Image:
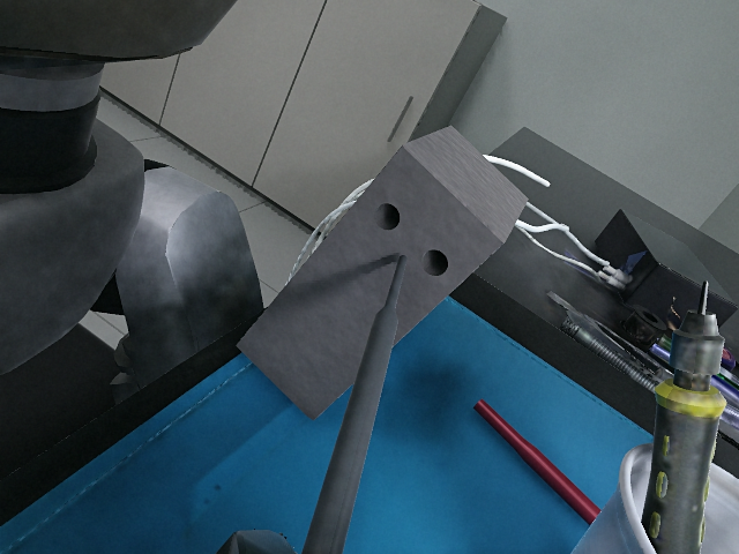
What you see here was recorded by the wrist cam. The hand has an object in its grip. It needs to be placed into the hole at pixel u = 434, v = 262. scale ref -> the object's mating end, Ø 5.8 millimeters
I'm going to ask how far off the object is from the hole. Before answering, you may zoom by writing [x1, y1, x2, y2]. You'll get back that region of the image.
[340, 200, 490, 350]
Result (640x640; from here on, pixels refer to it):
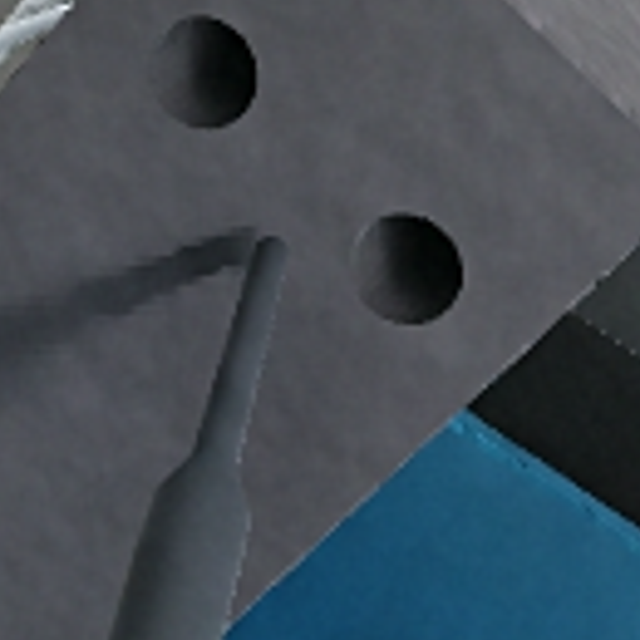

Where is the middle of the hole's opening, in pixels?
(405, 269)

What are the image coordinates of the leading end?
(271, 252)

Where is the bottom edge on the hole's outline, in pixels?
(402, 324)

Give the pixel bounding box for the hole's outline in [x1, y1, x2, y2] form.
[349, 214, 462, 324]

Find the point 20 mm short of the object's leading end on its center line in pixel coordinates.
(231, 399)

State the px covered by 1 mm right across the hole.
14.3

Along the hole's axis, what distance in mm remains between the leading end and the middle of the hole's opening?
4.0 mm

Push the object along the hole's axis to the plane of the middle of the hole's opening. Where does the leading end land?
(289, 234)

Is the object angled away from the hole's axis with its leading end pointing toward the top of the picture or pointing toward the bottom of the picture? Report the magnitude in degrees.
Up, 8.0°

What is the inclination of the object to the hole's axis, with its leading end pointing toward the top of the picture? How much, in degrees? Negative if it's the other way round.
8.0

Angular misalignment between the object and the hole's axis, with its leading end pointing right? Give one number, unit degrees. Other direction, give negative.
-10.9

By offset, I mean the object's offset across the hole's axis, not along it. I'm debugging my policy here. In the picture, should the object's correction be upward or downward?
Downward

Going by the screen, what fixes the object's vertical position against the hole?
Bring it lower
